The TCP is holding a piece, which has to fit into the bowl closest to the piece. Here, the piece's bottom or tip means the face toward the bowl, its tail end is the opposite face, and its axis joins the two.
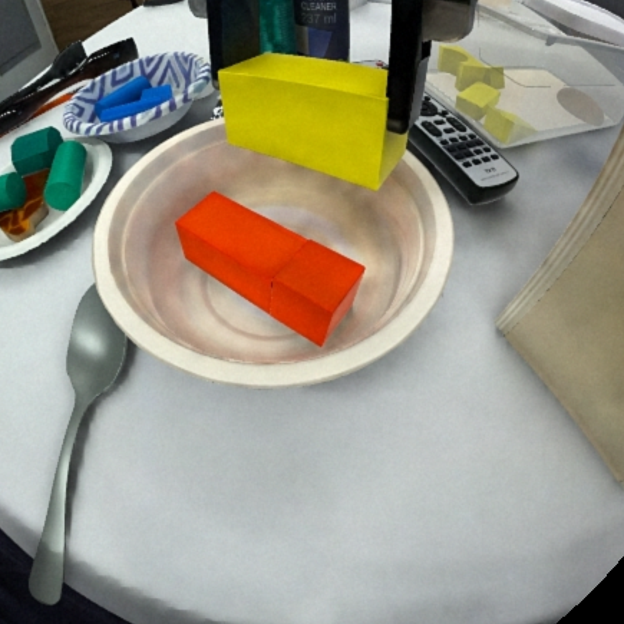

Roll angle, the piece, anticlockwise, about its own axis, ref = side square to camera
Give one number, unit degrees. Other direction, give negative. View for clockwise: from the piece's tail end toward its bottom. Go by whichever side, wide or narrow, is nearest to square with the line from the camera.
-29.4
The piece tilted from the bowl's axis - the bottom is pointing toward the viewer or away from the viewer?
toward
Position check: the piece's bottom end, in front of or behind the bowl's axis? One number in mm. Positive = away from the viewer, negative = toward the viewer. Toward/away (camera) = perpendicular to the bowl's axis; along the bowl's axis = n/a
-0.8
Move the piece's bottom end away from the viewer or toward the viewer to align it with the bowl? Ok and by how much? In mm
away, 0.8 mm
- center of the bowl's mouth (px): [268, 200]
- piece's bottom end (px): [315, 147]
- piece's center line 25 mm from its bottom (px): [314, 81]
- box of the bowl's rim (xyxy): [108, 116, 434, 363]
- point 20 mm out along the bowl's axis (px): [264, 162]
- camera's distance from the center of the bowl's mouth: 14.7 cm
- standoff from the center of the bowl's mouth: 26.9 mm
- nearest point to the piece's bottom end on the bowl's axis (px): [263, 147]
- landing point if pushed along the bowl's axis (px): [313, 200]
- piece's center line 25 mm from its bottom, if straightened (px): [315, 84]
